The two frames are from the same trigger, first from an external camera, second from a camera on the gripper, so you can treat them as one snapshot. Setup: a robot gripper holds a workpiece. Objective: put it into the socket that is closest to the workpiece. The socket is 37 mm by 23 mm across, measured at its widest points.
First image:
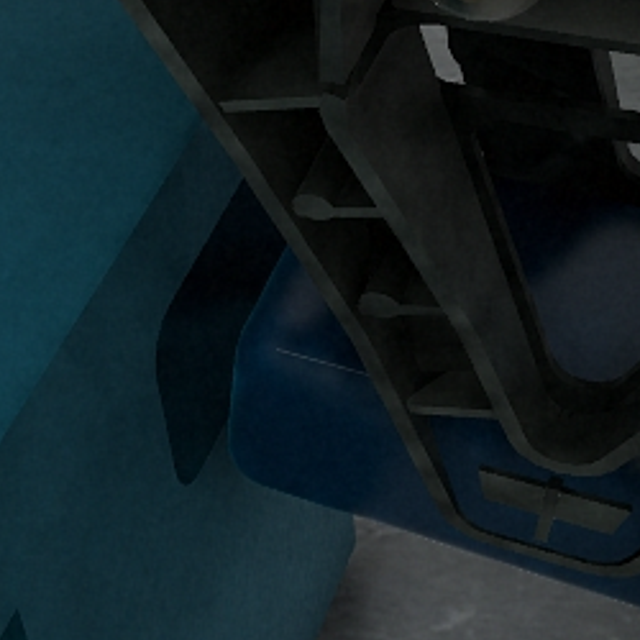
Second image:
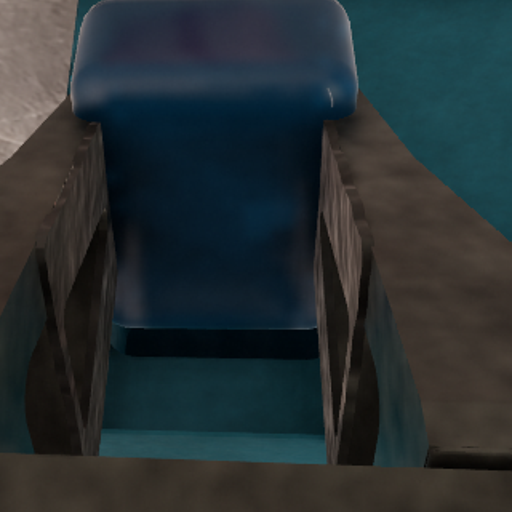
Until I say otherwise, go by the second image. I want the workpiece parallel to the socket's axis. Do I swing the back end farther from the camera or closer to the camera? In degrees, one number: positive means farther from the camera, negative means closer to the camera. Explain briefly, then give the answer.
Leading end at (217, 287)
30 mm back along its center line: (214, 145)
If it were straight, that would be at (214, 176)
The difference has a component of 33.2 px farther from the camera
At about 5.82 px/mm, that's 33.2 / 5.82 = 5.7 mm
Its back end leans asin(5.7 / 30) = 11° that way, so its leading end points closer to the camera
Answer: -11
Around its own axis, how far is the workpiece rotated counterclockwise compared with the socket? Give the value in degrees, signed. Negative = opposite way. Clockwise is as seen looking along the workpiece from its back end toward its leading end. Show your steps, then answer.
Across its leading end, its midline runs from (114, 287) to (324, 288)
Matched to the socket, that would run from (114, 286) to (324, 288)
So it's rolled about 0°
Answer: 0
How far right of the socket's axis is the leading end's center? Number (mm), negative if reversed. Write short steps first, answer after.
Leading end at (217, 287), socket at (221, 294)
Gap along the axis ≈ 5.0 mm
Pushed straight in, it lands at (218, 303)
Its miss has a component of 2.8 px left
Scale that way ≈ 6.18 px/mm
Offset = 2.8 / 6.18 = 0.5 mm
Answer: -0.5
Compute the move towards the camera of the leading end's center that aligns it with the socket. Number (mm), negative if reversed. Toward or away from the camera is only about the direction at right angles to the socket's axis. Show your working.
The second image: leading end at (217, 287), socket at (221, 294)
The first image: leading end at (277, 299), socket at (231, 308)
Let g be the gap along the axis, d the offset away from the second image's camera, and s the offset to the right in the second image
s ≈ -0.5 mm
In the second image it looks 1.1 mm out along the axis: 0.5 g + 0.87 d = 1.1
In the first image it looks 4.5 mm out along the axis: 0.94 g + 0.23 d - 0.23 s = 4.5
Solving: g = 5.1 mm, d = -1.6 mm
Answer: -1.6
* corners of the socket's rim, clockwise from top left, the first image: (277, 118), (297, 281), (182, 506), (148, 340)
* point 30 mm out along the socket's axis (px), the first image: (534, 348)
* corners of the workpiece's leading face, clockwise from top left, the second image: (118, 243), (320, 243), (328, 336), (109, 334)
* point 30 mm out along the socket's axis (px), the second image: (218, 187)
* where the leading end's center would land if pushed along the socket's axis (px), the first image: (230, 293)
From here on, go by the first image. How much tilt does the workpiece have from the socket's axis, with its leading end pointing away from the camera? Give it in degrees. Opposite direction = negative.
-8
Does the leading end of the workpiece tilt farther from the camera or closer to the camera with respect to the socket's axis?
closer
